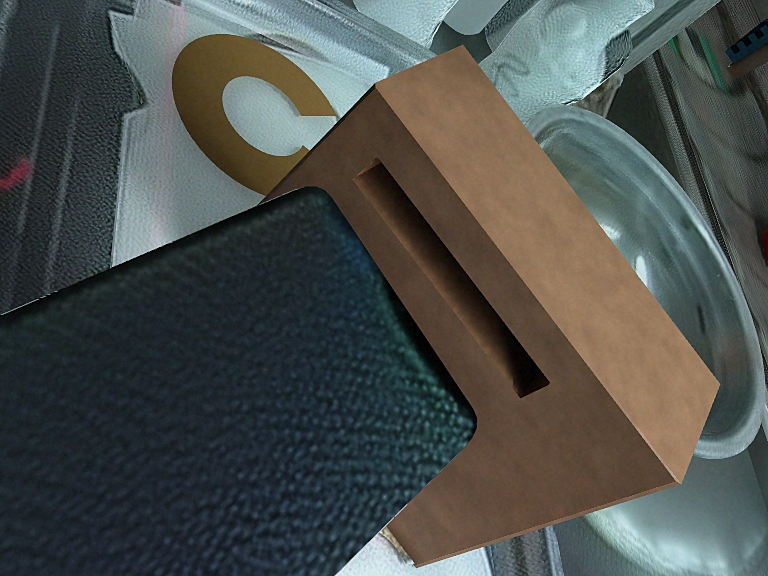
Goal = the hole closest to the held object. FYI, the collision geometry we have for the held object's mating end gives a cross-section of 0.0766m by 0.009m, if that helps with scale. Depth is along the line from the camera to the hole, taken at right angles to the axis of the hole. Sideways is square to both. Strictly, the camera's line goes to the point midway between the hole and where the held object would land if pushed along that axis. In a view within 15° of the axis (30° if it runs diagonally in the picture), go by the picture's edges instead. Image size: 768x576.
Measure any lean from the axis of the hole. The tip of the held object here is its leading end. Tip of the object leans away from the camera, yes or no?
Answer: No
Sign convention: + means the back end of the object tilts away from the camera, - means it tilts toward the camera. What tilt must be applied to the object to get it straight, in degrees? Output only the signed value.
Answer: -5
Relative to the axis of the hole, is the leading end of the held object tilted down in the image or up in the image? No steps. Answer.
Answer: Down
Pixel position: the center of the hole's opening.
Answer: (450, 280)
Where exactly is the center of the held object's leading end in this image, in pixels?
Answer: (395, 308)
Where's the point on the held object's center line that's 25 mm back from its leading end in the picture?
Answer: (329, 351)
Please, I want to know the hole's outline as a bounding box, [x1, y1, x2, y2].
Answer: [352, 156, 551, 398]
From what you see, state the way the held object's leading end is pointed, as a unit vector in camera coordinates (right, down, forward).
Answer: [0.63, -0.39, 0.67]
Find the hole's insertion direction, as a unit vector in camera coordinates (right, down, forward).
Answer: [0.52, -0.42, 0.74]
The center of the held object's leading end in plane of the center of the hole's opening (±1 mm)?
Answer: No
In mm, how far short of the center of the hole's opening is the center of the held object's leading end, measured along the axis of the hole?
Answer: 26 mm
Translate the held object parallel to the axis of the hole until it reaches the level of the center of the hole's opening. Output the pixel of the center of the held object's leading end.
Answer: (441, 267)
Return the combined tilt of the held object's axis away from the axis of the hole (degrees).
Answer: 8 degrees
